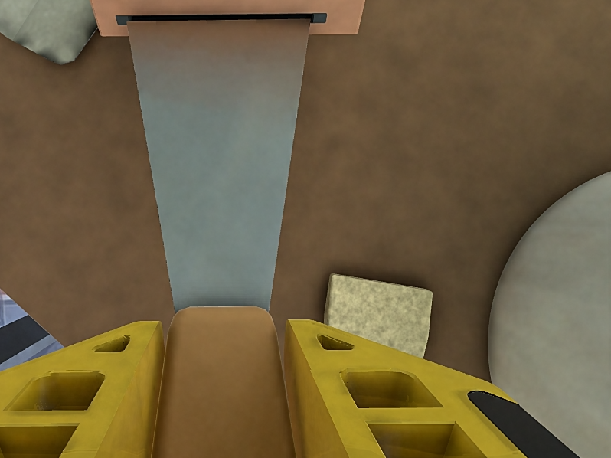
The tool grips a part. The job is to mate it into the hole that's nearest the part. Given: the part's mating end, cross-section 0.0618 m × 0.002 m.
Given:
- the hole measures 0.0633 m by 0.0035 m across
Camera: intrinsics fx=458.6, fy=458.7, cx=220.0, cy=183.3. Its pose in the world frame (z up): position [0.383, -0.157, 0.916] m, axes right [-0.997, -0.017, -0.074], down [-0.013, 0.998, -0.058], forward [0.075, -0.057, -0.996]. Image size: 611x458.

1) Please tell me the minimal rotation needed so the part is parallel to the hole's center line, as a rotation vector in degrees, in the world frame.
[1, 2, -3]
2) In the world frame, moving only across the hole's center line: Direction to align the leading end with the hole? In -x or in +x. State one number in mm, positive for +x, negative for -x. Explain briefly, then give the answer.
Move right ≈ 0.3 mm, along [-0.99, 0.07, -0.11]
Move away from the camera ≈ 0.4 mm, along [0.13, 0.52, -0.84]
x: 0.3 × -0.99 + 0.4 × 0.13 = -0.2 mm
Final answer: -0.2
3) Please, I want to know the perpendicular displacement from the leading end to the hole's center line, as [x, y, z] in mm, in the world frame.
[-0.3, 0.3, -0.4]
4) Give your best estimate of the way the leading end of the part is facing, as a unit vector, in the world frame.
[0.07, -0.86, -0.51]
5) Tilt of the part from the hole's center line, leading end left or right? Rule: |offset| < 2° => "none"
Left
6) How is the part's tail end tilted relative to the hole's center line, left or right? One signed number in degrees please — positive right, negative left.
4
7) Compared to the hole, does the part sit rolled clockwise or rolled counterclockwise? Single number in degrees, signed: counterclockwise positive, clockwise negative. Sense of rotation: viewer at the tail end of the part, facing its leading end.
-2
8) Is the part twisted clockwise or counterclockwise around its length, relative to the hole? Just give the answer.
Clockwise
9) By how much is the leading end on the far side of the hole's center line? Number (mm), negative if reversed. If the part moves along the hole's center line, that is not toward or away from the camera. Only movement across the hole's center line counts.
-0.4
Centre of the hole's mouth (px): (219, 19)
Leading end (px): (218, 21)
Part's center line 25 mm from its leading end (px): (219, 72)
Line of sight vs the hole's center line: 35°
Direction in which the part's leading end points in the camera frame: [-0.01, -0.82, 0.57]
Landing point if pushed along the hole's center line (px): (218, 18)
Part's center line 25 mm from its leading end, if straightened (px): (213, 71)
